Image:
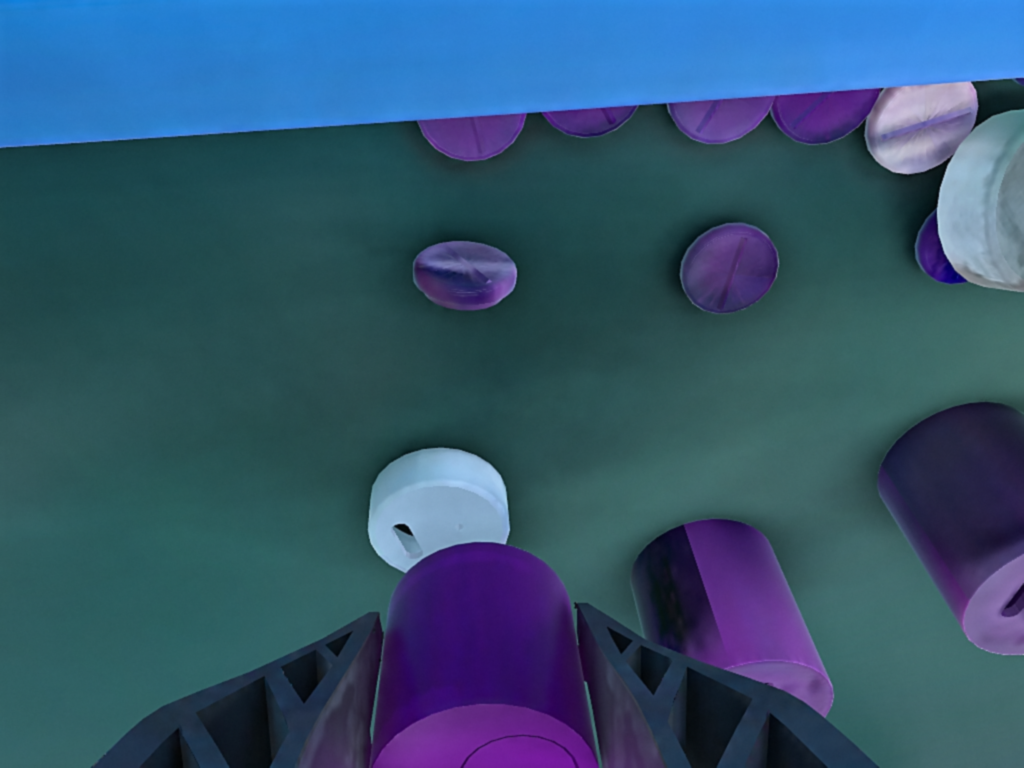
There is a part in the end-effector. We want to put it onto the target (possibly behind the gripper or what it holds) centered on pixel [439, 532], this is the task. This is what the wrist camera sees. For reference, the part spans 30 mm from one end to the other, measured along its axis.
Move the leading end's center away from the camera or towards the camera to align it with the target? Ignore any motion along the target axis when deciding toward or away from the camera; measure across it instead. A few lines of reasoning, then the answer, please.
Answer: Leading end at [479, 615], target at [439, 532]
Gap along the axis ≈ 15.1 mm
Pushed straight on, it lands at [475, 541]
Its miss has a component of 10.3 px away from the camera
Scale that way ≈ 4.28 px/mm
Offset = 10.3 / 4.28 = 2.4 mm
Answer: Towards

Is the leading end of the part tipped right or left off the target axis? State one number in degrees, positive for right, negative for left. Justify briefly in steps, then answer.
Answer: Leading end at [479, 615]
20 mm back along its center line: [482, 721]
If it were straight, that would be at [486, 740]
The difference has a component of 3.7 px left
At about 7.74 px/mm, that's 3.7 / 7.74 = 0.5 mm
Its back end leans asin(0.5 / 20) = 1° that way, so its leading end points right
Answer: 1

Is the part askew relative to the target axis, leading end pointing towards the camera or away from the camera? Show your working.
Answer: If it were straight, the part would be seen about 52° from end-on
It's seen about 41° from end-on
Its back end leans 52 - 41 = 11° towards the camera, so its leading end points away from the camera
Answer: Away

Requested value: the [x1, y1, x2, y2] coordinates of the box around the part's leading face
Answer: [388, 540, 570, 684]

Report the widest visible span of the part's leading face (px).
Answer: 182 px

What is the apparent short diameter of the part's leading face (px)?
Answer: 143 px

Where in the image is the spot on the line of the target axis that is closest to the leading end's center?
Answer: [440, 607]

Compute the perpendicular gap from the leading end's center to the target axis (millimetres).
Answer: 6.3 mm
